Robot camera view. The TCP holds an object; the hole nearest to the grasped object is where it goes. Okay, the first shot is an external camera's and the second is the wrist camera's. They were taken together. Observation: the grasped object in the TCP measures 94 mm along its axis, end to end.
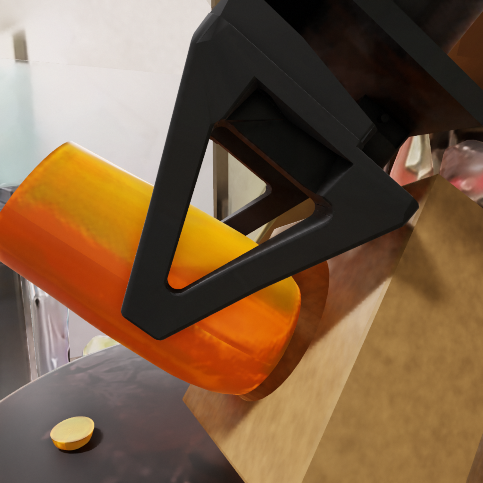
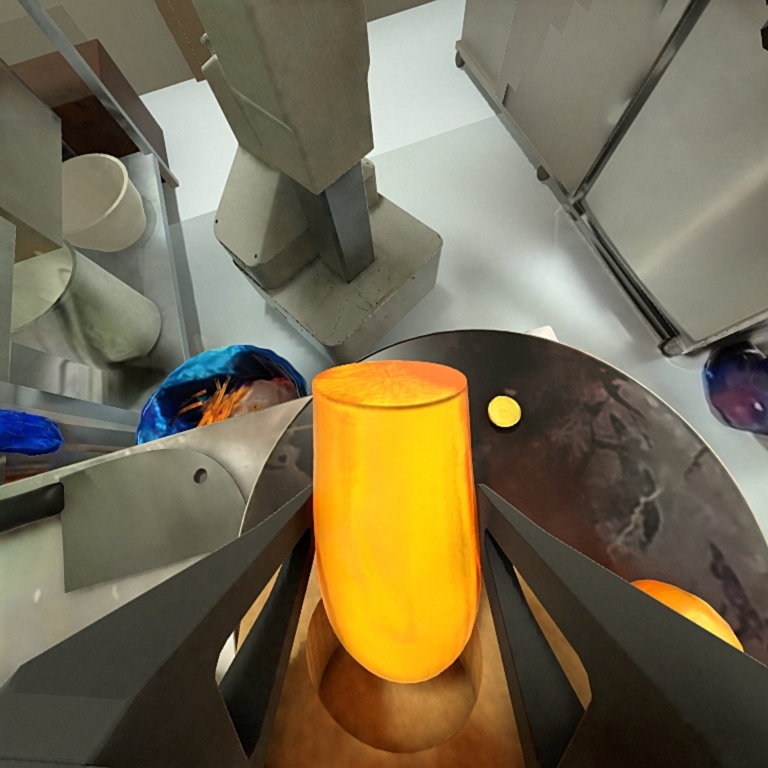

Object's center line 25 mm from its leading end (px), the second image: (396, 559)
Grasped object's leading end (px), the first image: (264, 334)
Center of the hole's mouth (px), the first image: (278, 320)
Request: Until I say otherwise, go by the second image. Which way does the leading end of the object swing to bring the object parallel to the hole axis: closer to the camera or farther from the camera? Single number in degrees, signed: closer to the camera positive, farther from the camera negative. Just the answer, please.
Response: 1
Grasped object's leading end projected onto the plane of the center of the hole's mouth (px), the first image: (264, 334)
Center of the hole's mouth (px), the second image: (391, 633)
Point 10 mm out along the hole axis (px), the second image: (390, 612)
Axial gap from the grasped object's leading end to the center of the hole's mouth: 0.4 mm
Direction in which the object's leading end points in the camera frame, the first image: [0.81, 0.54, 0.23]
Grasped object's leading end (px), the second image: (399, 609)
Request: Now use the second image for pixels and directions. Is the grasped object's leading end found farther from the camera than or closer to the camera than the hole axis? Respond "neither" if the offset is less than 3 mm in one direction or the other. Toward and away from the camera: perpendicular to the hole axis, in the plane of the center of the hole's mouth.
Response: Farther
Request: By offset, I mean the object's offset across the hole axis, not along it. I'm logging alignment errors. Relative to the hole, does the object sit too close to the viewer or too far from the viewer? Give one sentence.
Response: It sits too far from the viewer.
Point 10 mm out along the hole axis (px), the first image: (256, 306)
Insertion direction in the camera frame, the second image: [0.05, 0.96, 0.29]
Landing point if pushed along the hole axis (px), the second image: (399, 610)
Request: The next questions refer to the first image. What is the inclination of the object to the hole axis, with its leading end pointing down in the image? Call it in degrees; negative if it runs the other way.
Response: 1
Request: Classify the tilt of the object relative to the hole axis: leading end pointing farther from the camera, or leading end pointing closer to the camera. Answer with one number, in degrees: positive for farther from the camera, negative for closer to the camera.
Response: 0
